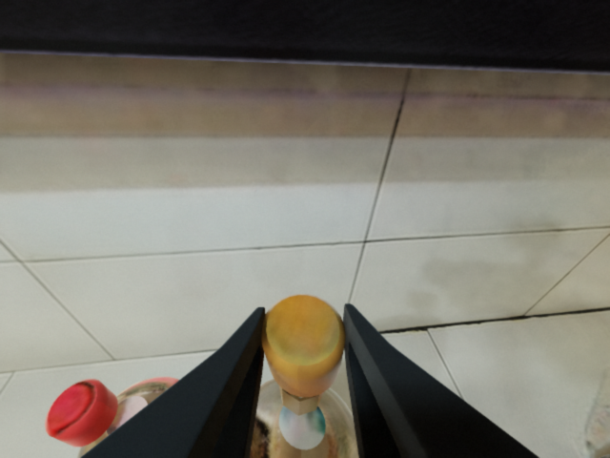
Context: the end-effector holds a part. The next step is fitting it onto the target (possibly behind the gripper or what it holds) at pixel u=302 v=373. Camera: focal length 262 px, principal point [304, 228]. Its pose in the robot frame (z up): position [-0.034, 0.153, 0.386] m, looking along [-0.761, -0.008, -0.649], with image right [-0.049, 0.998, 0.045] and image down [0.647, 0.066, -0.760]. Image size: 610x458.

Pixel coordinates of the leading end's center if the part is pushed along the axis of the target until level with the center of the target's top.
[301, 385]
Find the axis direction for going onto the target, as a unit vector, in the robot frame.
[0.00, 0.00, -1.00]
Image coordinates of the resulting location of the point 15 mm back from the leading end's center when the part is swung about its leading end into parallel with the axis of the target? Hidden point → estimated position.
[306, 340]
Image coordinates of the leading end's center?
[304, 355]
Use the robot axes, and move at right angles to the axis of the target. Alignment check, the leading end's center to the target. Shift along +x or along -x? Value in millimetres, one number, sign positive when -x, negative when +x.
6.3
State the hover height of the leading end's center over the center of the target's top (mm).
36.6
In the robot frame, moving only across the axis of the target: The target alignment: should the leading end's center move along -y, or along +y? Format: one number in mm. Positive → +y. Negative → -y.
0.3
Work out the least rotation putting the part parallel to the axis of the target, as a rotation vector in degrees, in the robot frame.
[0, -3, 0]
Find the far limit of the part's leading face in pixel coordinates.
[307, 321]
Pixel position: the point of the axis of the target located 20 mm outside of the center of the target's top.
[304, 357]
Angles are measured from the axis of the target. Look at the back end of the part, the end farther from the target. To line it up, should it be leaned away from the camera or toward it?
Away
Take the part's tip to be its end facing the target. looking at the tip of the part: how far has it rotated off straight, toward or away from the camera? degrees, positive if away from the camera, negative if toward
+3°
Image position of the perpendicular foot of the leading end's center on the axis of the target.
[305, 342]
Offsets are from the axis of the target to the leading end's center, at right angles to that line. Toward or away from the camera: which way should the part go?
Away from the camera
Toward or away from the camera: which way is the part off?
Toward the camera
